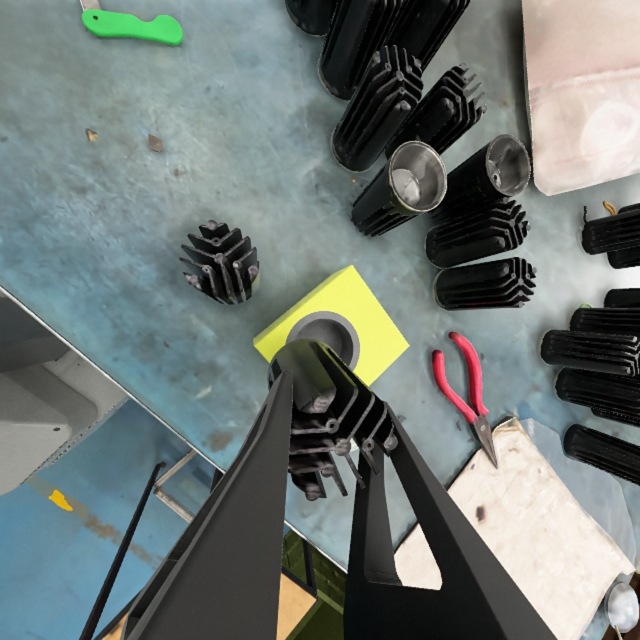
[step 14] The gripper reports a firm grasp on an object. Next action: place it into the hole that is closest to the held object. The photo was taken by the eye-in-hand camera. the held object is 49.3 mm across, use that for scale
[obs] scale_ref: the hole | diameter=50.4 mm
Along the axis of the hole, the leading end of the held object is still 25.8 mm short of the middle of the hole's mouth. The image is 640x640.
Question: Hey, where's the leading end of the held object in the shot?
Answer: (305, 374)

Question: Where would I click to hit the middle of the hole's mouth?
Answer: (324, 350)

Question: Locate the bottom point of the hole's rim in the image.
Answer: (324, 382)

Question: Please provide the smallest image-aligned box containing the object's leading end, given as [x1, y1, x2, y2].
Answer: [267, 338, 340, 410]

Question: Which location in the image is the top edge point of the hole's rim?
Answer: (324, 318)

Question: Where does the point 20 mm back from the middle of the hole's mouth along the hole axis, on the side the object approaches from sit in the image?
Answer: (332, 354)

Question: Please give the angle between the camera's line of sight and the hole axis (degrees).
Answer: 19°

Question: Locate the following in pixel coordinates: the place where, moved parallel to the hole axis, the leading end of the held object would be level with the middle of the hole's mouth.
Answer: (297, 366)

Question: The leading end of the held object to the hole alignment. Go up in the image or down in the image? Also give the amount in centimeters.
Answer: Up, 1.14 cm

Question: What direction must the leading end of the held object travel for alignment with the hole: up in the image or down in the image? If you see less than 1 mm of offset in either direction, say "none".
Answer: Up

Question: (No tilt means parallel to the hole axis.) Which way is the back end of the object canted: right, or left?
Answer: It's canted left.

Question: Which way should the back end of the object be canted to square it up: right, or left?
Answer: It should be canted right.

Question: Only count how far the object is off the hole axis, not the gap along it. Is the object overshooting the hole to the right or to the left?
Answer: left

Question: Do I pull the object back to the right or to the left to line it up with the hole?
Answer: right

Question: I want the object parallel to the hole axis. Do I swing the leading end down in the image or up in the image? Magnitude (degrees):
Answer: Down, 6°

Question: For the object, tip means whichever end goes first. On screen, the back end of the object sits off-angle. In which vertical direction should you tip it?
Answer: Up
